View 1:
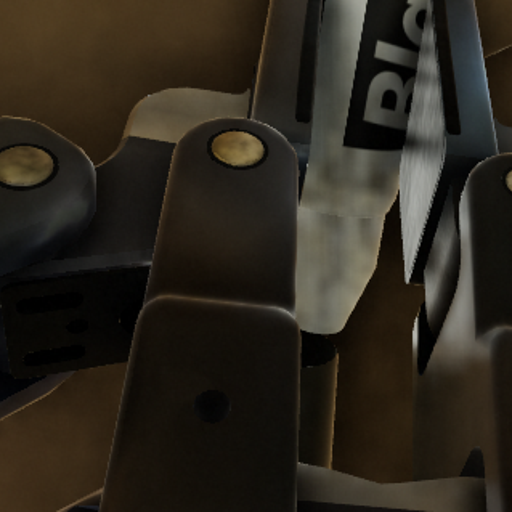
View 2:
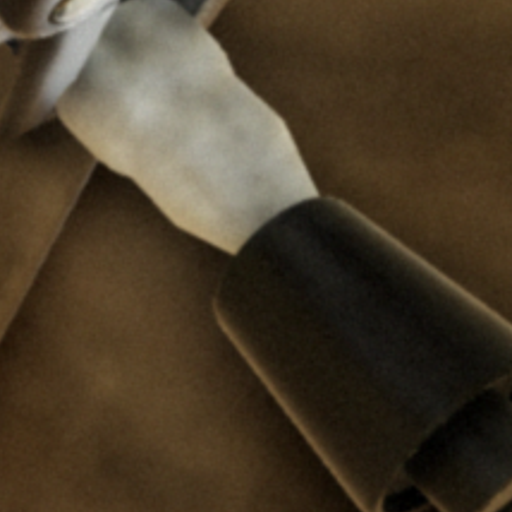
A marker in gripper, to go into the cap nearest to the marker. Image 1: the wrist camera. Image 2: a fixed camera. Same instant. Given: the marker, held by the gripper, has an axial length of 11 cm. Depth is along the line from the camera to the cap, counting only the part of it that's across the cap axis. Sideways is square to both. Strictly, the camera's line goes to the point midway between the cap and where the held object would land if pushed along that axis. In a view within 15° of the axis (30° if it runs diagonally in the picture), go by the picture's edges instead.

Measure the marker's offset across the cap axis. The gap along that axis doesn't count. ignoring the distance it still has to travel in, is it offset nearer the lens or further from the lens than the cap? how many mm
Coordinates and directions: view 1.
further from the lens, 2.7 mm
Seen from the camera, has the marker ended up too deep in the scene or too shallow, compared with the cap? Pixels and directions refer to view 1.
Too deep
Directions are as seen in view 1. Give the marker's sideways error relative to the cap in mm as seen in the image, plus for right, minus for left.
+3.8 mm
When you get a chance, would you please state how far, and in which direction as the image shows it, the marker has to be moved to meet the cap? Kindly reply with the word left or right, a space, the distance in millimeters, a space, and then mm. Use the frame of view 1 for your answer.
left 3.8 mm
